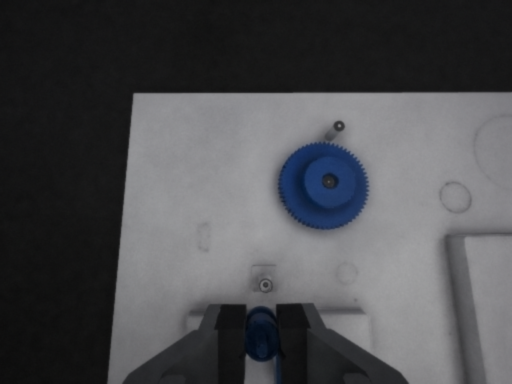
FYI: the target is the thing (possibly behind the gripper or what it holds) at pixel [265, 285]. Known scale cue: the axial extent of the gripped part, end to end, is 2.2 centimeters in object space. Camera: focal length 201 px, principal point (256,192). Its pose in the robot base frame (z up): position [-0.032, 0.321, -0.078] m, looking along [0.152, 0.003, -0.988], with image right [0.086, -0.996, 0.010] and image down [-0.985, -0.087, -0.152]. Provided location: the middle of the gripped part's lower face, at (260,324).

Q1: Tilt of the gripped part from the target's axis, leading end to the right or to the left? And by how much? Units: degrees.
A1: Right, 1 degree

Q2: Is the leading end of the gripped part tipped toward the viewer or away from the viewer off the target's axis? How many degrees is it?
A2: Away, 6 degrees

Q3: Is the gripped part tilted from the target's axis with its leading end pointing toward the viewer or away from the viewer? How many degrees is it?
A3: Away, 6 degrees

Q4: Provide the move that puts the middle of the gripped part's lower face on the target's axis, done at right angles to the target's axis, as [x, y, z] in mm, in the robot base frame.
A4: [5.4, -3.8, 0.0]

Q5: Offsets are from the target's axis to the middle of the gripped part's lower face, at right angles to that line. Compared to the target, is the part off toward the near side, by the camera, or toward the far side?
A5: Toward the far side, 4.5 mm.

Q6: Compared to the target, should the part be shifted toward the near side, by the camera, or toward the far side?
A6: Toward the near side, 4.5 mm.

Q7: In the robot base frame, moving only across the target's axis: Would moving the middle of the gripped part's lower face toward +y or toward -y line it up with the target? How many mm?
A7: -y, 3.8 mm

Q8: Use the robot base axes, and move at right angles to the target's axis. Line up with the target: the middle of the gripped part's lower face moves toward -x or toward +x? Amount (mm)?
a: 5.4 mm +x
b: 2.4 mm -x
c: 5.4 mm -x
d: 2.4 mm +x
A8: a

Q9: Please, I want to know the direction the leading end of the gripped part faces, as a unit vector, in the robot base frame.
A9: [-0.09, -0.03, -1.00]

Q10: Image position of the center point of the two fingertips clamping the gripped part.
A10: (261,319)

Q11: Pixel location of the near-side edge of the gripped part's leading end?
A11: (258,305)

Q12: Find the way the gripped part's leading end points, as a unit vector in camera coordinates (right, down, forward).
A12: [0.01, 0.24, 0.97]

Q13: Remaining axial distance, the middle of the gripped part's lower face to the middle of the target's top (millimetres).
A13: 35.5 mm

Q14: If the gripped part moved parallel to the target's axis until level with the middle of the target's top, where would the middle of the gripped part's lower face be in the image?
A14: (258,294)

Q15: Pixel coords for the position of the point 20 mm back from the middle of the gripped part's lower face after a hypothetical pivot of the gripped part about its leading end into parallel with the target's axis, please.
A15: (262,354)
